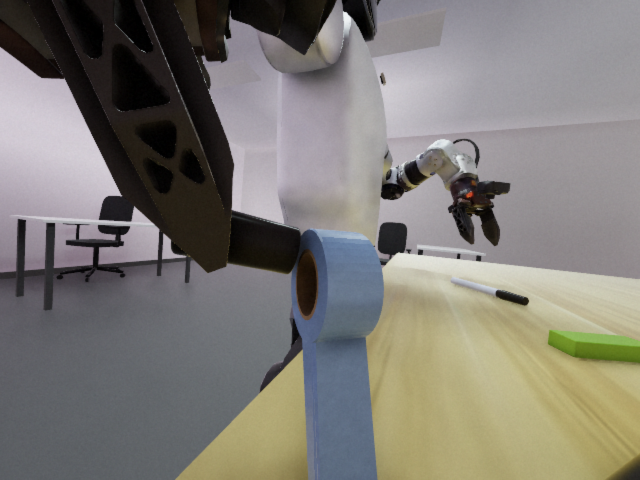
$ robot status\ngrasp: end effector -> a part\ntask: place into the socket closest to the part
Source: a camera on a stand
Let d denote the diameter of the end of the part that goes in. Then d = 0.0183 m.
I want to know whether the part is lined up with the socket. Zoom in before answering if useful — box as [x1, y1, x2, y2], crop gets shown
[180, 140, 390, 350]
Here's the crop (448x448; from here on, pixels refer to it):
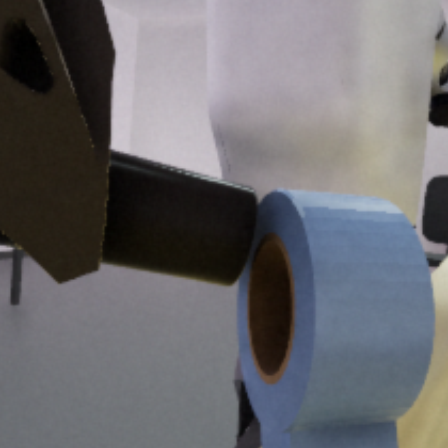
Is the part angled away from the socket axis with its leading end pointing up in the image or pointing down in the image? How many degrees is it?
Down, 9.8°
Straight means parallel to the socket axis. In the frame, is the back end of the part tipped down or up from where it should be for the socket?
up
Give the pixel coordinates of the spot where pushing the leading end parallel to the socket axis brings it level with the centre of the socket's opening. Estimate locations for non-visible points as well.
(254, 237)
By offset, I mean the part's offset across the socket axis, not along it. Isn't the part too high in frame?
Yes
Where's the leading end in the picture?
(241, 236)
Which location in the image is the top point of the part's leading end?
(251, 187)
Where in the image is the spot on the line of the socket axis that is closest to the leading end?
(252, 306)
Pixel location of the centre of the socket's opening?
(267, 306)
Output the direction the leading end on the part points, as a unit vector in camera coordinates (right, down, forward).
[0.91, 0.23, 0.35]
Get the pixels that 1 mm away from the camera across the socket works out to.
2.0
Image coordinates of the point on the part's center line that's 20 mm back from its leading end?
(125, 210)
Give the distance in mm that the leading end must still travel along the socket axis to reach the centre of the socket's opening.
2.5 mm
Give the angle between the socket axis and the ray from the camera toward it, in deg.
71.4°
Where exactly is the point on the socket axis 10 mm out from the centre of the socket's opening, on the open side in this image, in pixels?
(206, 307)
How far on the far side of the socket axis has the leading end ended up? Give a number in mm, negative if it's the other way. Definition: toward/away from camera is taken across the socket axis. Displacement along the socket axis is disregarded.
8.5
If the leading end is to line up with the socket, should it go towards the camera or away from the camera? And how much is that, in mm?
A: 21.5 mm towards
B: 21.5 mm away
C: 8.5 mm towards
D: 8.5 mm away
C
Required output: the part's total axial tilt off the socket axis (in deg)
9.8°
